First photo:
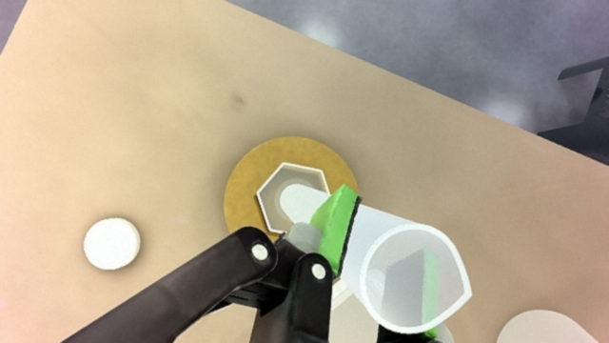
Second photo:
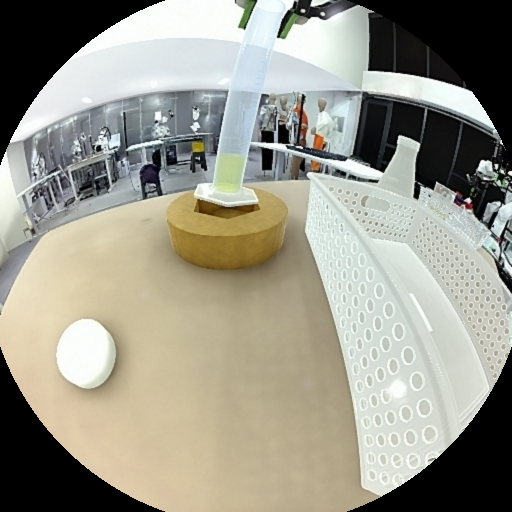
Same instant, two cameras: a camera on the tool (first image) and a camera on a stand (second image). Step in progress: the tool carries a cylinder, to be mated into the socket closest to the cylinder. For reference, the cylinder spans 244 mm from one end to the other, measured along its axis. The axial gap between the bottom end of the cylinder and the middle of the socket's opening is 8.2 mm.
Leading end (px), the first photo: (295, 199)
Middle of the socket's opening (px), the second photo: (226, 202)

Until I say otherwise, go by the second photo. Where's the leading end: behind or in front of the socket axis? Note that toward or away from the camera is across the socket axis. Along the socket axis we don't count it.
Behind

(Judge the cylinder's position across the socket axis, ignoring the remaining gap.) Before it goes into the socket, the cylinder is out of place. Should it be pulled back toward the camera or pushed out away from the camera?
Pulled back
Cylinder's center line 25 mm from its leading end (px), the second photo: (229, 172)
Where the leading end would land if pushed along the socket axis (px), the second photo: (225, 201)

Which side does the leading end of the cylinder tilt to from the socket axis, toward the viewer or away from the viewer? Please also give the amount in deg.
Toward, 2 degrees
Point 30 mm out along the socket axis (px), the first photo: (292, 205)
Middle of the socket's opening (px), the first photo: (292, 204)
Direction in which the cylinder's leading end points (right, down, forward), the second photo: [-0.20, 0.80, 0.57]
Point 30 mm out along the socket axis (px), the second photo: (226, 176)
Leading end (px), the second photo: (225, 194)
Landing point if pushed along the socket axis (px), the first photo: (295, 199)
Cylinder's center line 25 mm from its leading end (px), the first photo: (299, 202)
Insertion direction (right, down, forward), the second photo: [-0.07, 0.78, 0.62]

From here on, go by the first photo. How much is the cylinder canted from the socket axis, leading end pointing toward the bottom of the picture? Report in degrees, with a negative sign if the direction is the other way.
-4

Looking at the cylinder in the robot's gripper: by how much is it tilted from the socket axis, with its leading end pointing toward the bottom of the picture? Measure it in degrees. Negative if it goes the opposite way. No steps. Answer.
-4

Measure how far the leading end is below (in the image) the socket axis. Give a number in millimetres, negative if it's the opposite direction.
-5

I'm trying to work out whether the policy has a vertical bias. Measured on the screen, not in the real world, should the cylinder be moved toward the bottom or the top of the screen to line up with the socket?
Bottom
